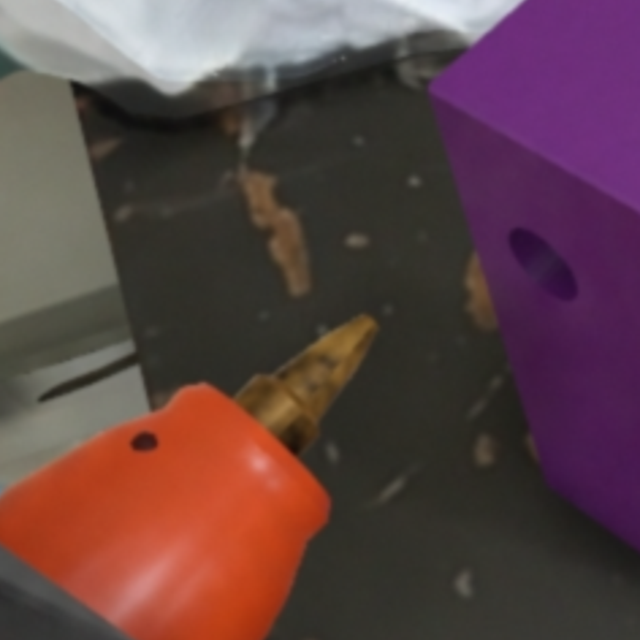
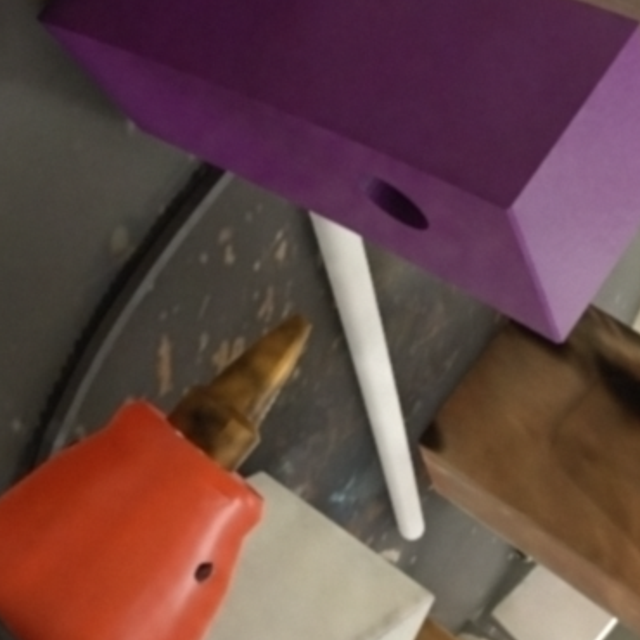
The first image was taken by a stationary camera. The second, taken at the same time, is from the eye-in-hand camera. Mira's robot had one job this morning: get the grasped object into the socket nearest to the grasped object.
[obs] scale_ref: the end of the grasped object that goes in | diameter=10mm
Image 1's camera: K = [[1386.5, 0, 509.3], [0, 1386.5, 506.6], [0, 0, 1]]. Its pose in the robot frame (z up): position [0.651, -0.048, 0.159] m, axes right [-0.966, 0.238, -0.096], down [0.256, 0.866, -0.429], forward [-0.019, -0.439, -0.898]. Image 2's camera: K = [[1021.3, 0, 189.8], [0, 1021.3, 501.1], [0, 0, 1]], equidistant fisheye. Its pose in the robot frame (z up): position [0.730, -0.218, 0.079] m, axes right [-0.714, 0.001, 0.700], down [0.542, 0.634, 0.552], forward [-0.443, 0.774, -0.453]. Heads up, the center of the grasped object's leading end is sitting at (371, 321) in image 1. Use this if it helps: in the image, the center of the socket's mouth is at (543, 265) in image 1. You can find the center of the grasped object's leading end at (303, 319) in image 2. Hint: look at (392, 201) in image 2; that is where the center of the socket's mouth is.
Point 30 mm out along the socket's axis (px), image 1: (369, 432)
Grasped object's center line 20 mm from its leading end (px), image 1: (251, 442)
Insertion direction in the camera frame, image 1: [0.68, -0.69, 0.26]
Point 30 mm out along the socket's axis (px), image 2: (252, 389)
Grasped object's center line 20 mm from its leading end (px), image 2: (193, 452)
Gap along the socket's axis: 20.6 mm
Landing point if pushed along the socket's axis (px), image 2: (404, 183)
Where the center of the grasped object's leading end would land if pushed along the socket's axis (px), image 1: (490, 209)
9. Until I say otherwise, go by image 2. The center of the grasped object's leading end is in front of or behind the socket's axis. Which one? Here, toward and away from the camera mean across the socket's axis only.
In front
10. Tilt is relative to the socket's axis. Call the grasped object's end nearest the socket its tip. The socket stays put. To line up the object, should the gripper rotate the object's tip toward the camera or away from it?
Rotate the tip 2° away from the camera.
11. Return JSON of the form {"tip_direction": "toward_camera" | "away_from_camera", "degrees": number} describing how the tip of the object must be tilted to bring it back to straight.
{"tip_direction": "away_from_camera", "degrees": 2}
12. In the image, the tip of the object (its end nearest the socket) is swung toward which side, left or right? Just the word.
right
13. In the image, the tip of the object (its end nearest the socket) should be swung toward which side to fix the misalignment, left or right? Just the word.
left
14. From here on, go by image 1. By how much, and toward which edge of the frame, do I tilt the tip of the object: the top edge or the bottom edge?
2° toward the bottom edge
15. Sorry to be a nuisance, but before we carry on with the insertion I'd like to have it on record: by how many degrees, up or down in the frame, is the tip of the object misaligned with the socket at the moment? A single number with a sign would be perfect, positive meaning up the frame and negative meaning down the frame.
+2°
